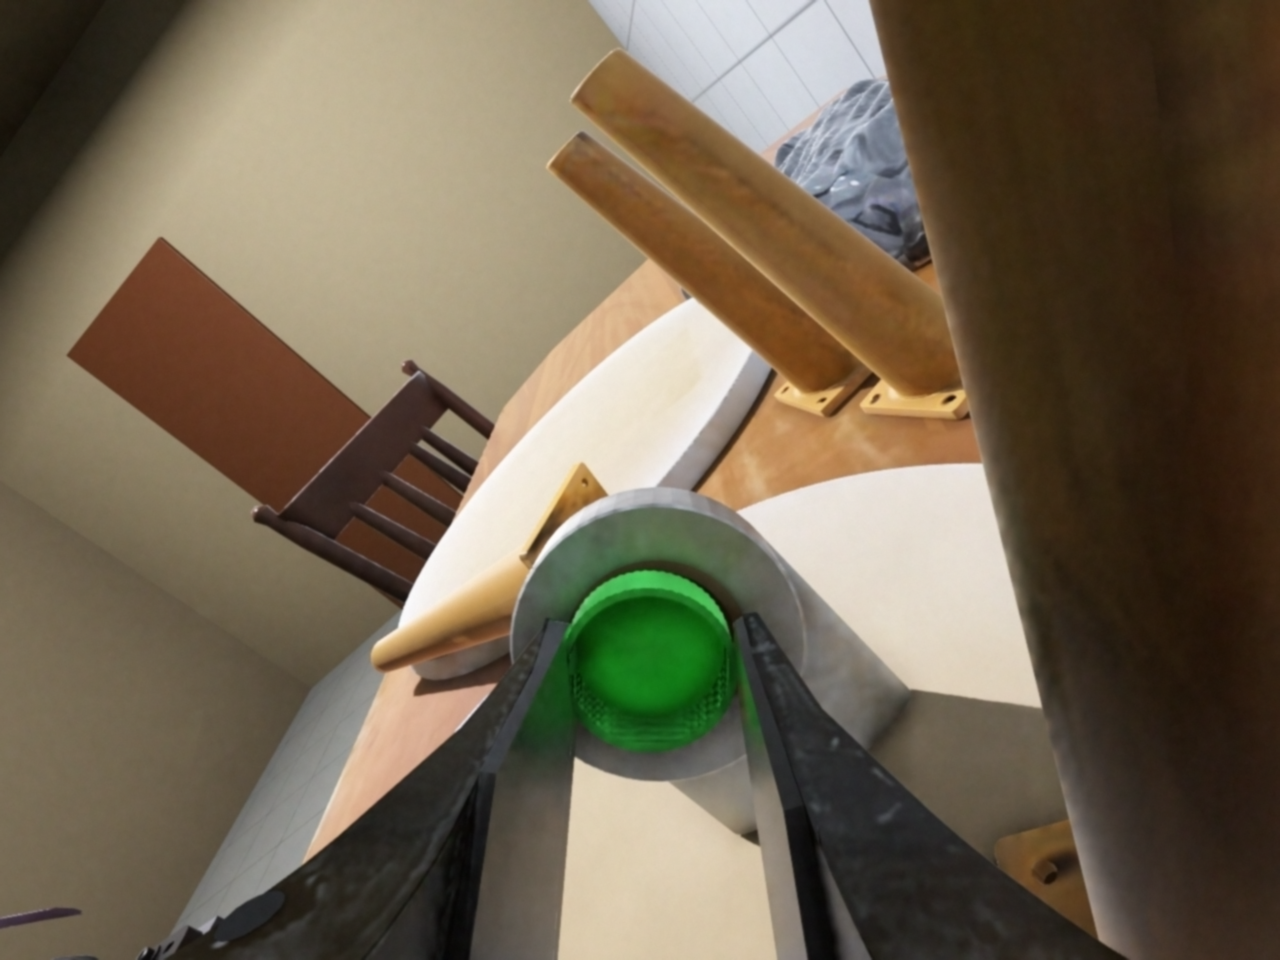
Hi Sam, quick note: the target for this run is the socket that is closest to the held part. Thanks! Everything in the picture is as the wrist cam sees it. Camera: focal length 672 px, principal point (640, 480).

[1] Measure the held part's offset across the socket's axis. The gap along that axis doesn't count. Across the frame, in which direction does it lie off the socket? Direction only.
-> left
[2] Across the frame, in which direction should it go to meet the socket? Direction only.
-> right
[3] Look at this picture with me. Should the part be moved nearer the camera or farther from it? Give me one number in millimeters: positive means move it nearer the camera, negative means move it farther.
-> -3 mm
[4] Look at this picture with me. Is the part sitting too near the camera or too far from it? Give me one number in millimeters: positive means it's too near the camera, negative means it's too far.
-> +3 mm
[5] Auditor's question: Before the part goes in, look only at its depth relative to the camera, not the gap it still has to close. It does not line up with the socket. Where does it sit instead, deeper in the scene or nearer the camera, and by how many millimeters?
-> Nearer the camera, 3 mm
